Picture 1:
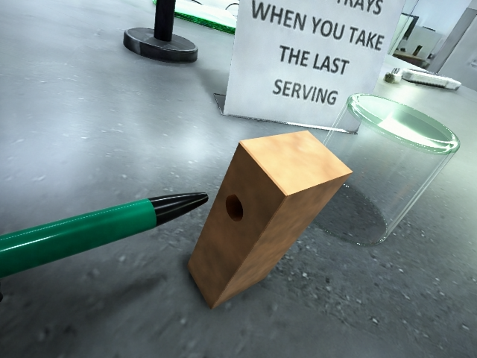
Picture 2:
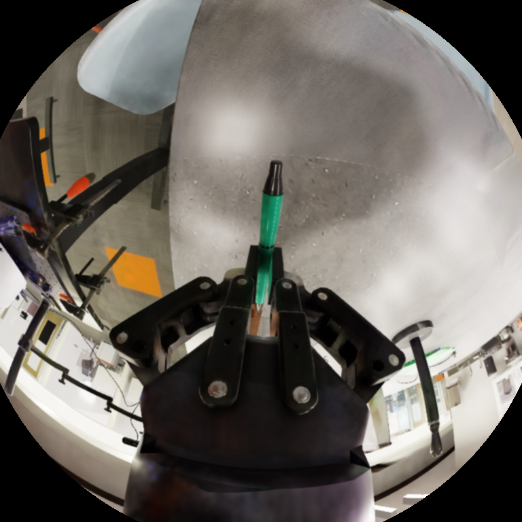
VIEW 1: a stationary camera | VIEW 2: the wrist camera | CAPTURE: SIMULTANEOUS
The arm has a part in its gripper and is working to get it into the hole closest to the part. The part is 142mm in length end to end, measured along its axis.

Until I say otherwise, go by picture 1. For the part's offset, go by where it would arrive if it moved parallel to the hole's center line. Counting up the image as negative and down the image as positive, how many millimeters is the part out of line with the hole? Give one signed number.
-7.0 mm
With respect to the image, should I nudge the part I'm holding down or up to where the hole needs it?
down
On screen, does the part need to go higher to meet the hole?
No
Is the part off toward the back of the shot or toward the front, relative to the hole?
Toward the back
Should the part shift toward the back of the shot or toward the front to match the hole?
Toward the front
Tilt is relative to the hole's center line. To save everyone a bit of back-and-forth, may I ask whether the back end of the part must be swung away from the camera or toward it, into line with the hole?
Away
